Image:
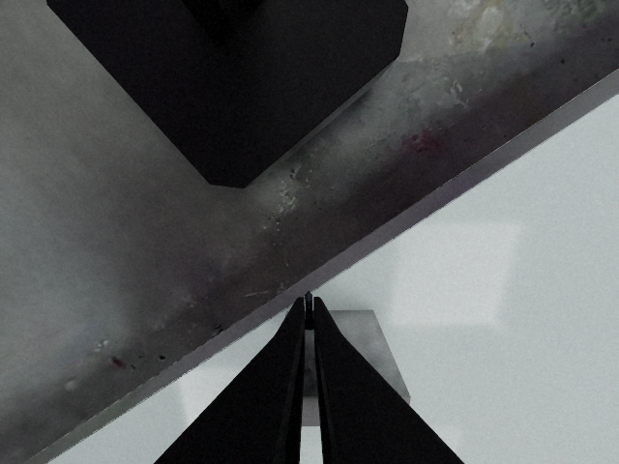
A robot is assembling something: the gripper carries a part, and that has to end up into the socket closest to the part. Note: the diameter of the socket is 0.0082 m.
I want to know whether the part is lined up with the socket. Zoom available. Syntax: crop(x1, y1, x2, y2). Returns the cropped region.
crop(250, 270, 390, 410)
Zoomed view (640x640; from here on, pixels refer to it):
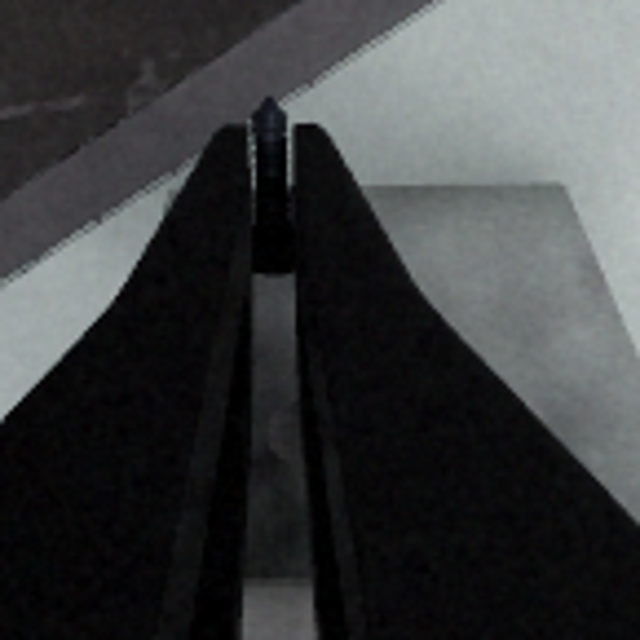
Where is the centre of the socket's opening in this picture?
(305, 432)
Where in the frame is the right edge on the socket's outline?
(344, 431)
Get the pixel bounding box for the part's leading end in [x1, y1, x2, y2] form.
[238, 225, 308, 276]
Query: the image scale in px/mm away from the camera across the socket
8.0
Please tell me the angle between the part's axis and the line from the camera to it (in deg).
47.1
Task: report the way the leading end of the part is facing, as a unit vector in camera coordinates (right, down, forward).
[0.02, 0.93, 0.36]
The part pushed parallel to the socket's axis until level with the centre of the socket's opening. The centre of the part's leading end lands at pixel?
(277, 404)
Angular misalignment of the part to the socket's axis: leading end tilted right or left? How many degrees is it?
0.3° right
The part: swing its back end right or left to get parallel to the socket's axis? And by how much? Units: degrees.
0.3° right
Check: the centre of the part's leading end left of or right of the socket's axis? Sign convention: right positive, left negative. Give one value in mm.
-2.9
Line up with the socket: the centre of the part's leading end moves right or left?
right
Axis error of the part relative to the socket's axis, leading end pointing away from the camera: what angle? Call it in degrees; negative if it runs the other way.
4.3
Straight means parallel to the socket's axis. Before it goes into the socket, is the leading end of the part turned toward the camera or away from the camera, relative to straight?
away
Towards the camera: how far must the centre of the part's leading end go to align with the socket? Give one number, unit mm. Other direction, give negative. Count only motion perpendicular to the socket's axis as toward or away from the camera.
3.6
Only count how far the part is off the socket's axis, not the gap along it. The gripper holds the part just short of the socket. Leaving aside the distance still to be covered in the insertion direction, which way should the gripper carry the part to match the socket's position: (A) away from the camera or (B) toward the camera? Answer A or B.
B
